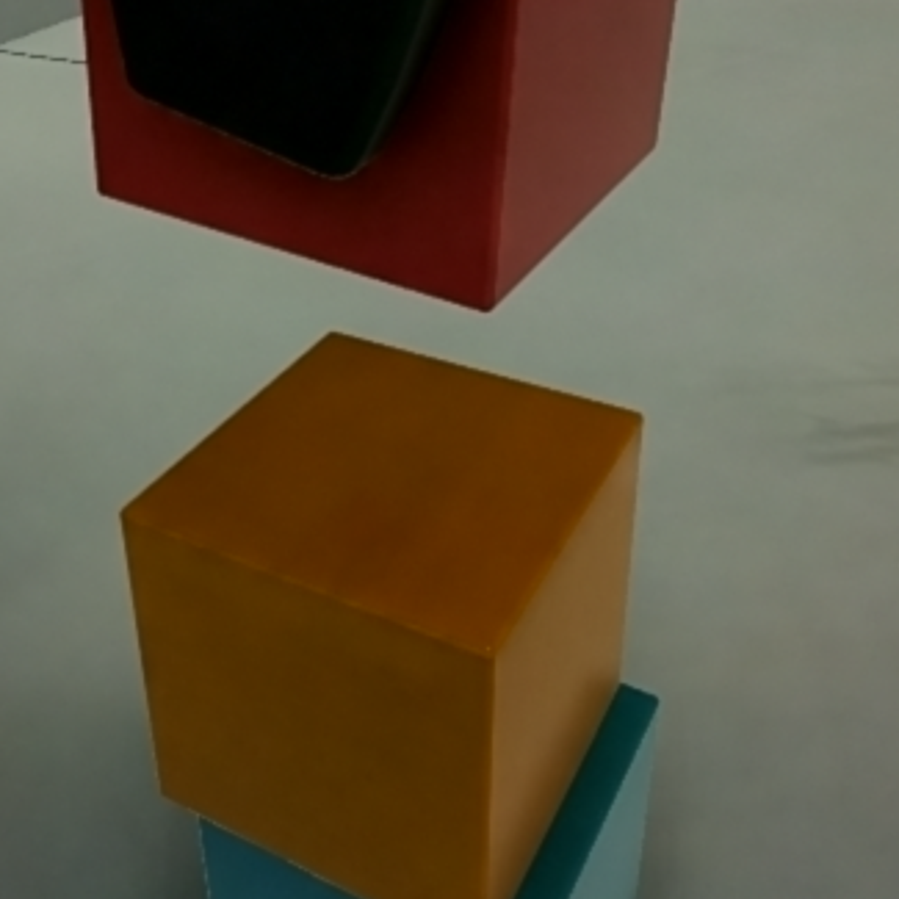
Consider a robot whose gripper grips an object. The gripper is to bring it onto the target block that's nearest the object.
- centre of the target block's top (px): [395, 457]
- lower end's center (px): [392, 173]
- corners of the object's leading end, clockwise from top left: [93, 198], [327, 77], [657, 151], [489, 320]
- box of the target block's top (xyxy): [111, 325, 648, 656]
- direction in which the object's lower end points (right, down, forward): [-0.03, 0.89, 0.46]
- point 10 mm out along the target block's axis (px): [394, 374]
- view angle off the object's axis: 66°
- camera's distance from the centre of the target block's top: 12.6 cm
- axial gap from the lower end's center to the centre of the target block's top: 0.0285 m
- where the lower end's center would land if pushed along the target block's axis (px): [396, 417]
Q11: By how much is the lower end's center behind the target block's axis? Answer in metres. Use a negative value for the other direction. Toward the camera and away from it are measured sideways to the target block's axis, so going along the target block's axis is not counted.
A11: 0.0073
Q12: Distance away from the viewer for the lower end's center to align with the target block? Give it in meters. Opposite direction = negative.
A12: -0.0073
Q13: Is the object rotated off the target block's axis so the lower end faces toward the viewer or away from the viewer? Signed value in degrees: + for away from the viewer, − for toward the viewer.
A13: 1
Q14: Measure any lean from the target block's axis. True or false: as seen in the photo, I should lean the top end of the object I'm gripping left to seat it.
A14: True
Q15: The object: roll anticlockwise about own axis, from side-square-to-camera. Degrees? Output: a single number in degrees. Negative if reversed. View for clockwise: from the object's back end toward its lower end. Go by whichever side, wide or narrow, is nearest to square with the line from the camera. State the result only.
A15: -29
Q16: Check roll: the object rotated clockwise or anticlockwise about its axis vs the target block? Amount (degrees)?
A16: clockwise, 1°
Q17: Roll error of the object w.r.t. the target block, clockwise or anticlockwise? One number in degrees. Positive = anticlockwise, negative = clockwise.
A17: -1
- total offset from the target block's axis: 0.0073 m
